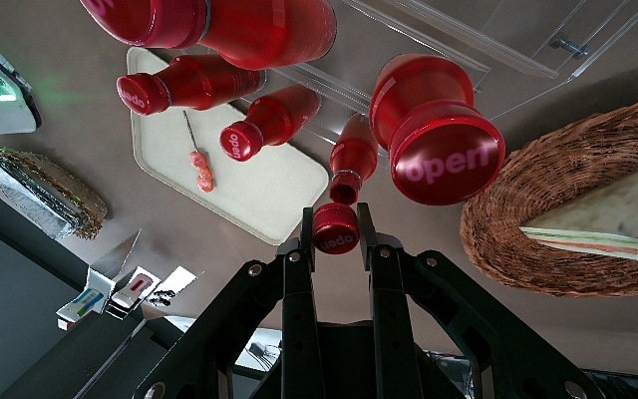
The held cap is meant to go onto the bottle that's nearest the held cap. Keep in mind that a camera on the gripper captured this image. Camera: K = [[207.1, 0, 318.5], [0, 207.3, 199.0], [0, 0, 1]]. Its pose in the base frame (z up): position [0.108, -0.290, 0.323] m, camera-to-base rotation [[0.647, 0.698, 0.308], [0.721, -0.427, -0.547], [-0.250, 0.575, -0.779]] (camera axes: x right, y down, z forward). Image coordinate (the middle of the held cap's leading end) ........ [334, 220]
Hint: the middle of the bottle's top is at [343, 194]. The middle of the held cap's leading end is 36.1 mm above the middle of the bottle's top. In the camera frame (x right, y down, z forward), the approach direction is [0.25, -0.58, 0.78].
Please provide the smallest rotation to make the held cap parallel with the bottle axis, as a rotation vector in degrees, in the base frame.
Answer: [11, -8, 0]
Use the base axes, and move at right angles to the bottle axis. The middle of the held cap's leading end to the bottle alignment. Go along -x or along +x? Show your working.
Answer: Move right ≈ 0.9 mm, along [0.78, 0.63, 0.00]
Move to the far side ≈ 4.0 mm, along [0.63, -0.78, 0.00]
x: 0.9 × 0.78 + 4.0 × 0.63 = 3.2 mm
Answer: +x
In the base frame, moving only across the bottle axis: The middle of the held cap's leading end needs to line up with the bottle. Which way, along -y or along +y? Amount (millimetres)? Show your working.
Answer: Move right ≈ 0.9 mm, along [0.78, 0.63, 0.00]
Move to the far side ≈ 4.0 mm, along [0.63, -0.78, 0.00]
y: 0.9 × 0.63 + 4.0 × -0.78 = -2.6 mm
Answer: -y, 2.6 mm
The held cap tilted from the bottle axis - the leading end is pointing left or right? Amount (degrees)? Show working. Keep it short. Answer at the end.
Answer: Leading end at [334, 220]
10 mm back along its center line: [335, 231]
If it were straight, that would be at [331, 231]
The difference has a component of 3.7 px right
At about 1.65 px/mm, that's 3.7 / 1.65 = 2.2 mm
Its tail end leans asin(2.2 / 10) = 13° that way, so its leading end points left
Answer: Left, 13°
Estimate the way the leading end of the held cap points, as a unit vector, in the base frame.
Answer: [-0.14, -0.18, -0.97]
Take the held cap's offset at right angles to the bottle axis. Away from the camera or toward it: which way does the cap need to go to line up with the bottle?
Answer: away
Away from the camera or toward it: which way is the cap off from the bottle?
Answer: toward
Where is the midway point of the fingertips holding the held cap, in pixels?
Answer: [333, 215]
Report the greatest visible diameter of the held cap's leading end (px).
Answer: 45 px
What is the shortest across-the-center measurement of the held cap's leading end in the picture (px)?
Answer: 34 px
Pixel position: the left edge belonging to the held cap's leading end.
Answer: [312, 217]
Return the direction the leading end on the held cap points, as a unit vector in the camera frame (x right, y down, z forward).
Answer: [0.02, -0.58, 0.82]
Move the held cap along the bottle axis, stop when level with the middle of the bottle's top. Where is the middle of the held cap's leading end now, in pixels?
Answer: [343, 190]
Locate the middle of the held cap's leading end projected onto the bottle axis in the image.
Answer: [334, 225]
